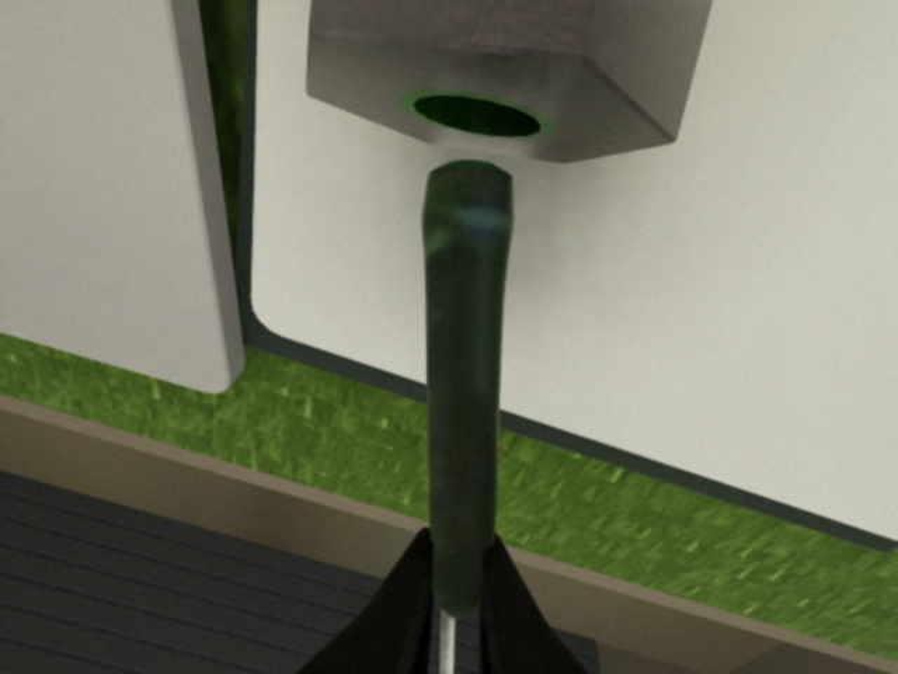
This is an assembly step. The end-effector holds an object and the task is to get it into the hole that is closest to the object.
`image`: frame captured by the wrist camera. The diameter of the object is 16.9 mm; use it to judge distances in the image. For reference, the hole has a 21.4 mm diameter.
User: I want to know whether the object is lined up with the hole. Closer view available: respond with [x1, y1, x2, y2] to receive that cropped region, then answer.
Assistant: [210, 30, 760, 580]
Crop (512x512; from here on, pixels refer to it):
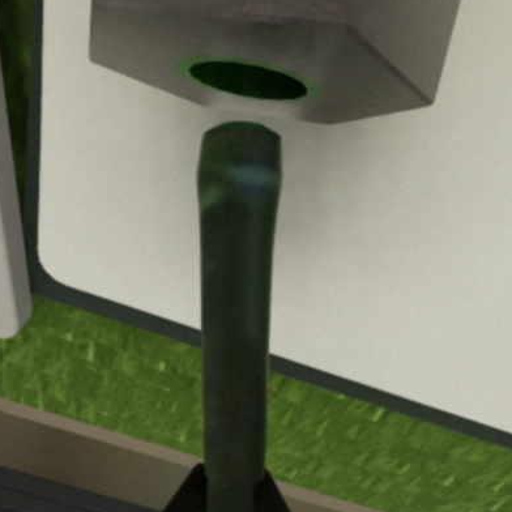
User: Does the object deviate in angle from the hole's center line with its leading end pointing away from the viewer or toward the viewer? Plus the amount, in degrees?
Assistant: 4.4° away
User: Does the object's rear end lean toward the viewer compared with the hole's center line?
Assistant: Yes
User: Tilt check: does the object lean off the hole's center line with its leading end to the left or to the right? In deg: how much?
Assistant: 8.9° left
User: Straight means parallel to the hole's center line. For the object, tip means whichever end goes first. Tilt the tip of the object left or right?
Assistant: Right
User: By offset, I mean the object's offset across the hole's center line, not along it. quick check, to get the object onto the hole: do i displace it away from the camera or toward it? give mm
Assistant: toward the camera, 5.4 mm
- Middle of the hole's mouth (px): [248, 82]
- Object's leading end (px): [240, 126]
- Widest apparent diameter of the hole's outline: 120 px
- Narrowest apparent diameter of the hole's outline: 32 px
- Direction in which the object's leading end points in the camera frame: [0.02, -0.99, -0.13]
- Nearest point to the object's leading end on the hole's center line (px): [241, 121]
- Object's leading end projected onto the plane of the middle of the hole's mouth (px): [247, 90]
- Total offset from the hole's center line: 5.4 mm
